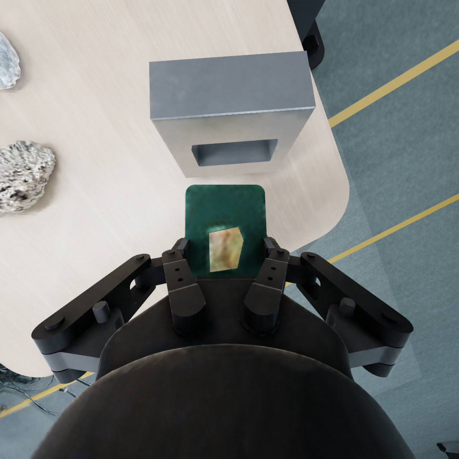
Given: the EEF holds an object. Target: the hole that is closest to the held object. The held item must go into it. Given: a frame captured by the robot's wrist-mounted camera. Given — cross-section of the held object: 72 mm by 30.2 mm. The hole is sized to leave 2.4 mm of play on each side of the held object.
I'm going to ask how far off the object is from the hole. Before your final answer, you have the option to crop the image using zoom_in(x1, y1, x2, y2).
zoom_in(130, 100, 340, 310)
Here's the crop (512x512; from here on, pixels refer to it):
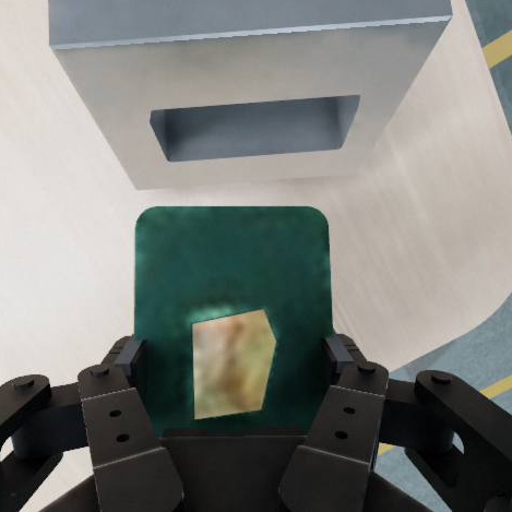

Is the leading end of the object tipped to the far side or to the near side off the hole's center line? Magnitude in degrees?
0 degrees

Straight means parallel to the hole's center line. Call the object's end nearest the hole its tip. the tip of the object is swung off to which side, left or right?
right

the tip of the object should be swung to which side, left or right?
left

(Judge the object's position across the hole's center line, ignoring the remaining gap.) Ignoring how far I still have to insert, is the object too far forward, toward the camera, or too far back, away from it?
It's too far back.

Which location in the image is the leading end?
x=231, y=217

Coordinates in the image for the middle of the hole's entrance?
x=254, y=132

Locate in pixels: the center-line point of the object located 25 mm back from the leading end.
x=232, y=279

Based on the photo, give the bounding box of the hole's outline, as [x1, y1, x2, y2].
[145, 94, 365, 162]

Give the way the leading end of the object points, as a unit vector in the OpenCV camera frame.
[-0.02, -0.99, 0.13]

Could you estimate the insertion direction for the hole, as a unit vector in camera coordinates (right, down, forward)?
[-0.08, -0.99, 0.13]

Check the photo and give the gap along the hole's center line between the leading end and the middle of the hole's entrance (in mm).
31.6

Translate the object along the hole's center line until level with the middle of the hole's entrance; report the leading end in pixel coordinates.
x=225, y=142

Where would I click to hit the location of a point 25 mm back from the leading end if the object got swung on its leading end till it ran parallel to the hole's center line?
x=236, y=279
